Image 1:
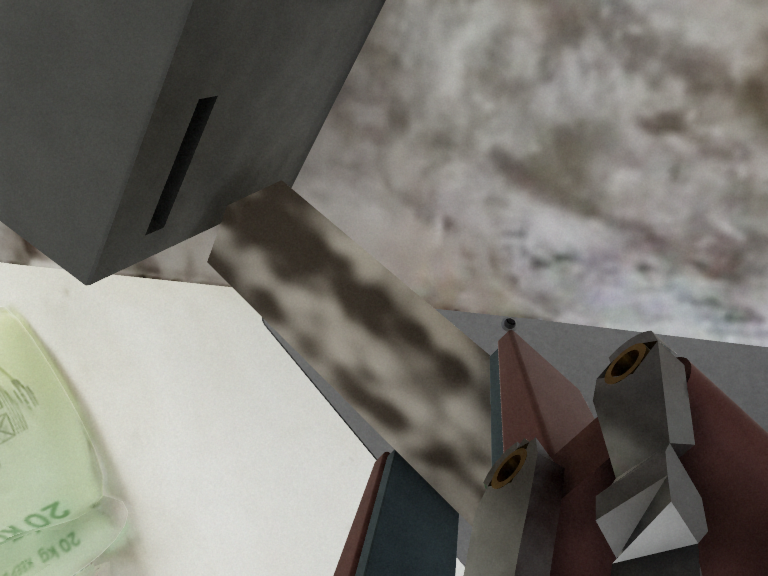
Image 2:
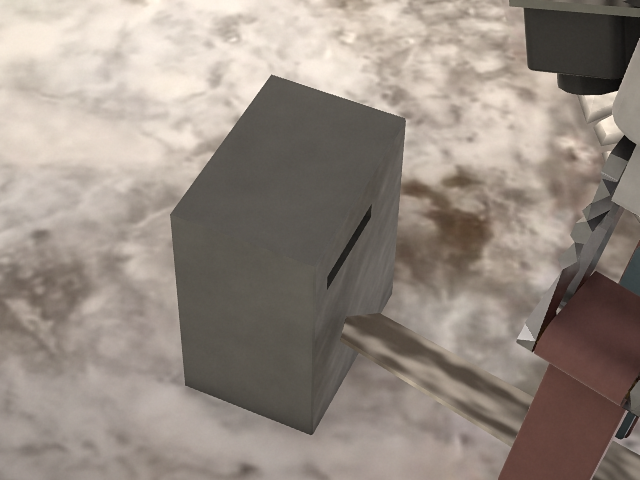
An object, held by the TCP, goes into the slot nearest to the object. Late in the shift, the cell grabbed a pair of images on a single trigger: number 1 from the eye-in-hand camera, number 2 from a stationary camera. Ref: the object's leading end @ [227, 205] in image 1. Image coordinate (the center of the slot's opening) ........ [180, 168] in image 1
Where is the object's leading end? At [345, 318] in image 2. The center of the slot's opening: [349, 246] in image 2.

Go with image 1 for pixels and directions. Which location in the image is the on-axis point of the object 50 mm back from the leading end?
[397, 361]
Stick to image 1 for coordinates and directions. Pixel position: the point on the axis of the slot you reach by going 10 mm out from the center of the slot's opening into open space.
[221, 198]
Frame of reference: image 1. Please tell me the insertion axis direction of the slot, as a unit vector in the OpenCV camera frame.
[-0.81, -0.58, 0.10]
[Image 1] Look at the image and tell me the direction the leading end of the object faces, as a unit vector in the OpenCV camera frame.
[-0.74, -0.68, -0.02]
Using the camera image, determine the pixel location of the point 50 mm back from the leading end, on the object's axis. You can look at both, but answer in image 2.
[496, 405]
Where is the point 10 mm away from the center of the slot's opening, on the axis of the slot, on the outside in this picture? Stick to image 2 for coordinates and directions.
[382, 257]
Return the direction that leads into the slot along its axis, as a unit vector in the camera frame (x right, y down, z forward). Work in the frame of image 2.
[-0.91, -0.32, 0.27]
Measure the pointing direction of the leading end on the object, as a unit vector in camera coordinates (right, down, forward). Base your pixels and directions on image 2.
[-0.82, -0.46, 0.33]
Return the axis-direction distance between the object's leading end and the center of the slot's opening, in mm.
4.3 mm
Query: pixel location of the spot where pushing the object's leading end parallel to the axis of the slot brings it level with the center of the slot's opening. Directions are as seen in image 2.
[332, 313]
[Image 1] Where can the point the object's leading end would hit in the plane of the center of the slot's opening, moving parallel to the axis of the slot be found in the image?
[212, 194]
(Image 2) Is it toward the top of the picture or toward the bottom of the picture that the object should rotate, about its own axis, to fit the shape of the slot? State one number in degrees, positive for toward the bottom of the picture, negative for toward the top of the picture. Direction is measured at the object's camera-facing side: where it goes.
+27.4
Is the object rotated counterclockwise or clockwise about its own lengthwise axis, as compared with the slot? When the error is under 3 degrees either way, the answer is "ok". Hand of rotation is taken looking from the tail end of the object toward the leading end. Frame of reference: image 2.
Clockwise
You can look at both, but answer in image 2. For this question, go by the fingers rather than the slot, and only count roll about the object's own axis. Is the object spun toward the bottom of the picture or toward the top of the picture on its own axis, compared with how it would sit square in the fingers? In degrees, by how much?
Up, 14.6 degrees
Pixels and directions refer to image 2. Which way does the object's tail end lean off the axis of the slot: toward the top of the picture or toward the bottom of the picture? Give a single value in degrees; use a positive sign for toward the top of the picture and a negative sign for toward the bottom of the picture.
-9.3
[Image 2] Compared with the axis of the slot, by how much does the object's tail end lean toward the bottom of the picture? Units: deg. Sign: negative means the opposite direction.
+9.3
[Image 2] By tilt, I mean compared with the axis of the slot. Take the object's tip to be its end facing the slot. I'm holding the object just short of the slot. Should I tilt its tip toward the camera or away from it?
Toward the camera.
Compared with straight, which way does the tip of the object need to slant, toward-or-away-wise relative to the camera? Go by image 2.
Toward the camera
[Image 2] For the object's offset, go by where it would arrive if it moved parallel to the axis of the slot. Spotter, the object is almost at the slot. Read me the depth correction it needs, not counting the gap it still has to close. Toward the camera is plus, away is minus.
+7.1 mm
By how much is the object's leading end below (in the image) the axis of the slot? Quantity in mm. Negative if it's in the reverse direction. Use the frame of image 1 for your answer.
+0.5
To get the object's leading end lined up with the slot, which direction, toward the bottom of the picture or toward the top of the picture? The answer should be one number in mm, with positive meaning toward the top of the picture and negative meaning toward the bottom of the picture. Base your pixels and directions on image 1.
+0.5
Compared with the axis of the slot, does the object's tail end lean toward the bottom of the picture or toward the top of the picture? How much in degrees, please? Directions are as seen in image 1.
Down, 6.8 degrees
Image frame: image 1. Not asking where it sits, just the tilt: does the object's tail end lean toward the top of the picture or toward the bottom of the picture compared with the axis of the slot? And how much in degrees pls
Down, 6.8 degrees
